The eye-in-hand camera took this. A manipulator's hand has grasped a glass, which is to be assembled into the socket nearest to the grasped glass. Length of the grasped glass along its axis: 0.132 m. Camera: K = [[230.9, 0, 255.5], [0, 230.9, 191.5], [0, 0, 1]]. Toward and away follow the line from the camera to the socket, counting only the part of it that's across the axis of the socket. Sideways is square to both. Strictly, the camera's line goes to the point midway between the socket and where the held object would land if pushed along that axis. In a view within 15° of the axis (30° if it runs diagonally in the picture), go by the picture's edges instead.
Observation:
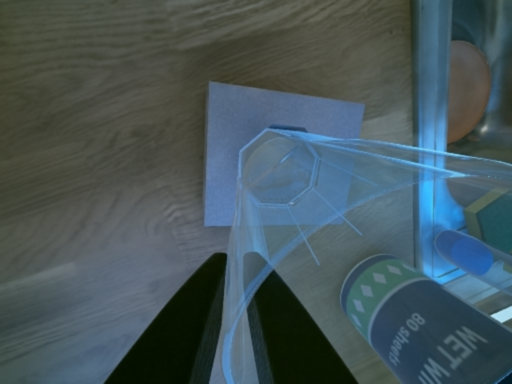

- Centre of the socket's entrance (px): (283, 167)
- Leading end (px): (277, 169)
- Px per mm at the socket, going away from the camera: 1.2
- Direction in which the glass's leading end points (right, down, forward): [-0.13, -0.37, 0.92]
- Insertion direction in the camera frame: [-0.24, -0.25, 0.94]
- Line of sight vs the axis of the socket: 22.8°
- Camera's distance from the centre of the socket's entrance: 18.6 cm
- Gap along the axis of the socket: 11.7 mm
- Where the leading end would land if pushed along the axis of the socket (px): (272, 167)

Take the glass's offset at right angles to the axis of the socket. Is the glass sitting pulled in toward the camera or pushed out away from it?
Pulled in toward the camera, 9.1 mm.

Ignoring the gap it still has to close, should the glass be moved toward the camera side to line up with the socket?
No

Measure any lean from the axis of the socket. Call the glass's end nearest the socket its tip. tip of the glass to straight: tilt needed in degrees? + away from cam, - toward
-2.9°

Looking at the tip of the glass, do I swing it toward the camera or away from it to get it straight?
Toward

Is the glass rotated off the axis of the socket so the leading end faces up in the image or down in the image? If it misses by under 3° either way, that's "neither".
Up

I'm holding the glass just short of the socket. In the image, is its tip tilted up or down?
Up
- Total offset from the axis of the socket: 9.8 mm
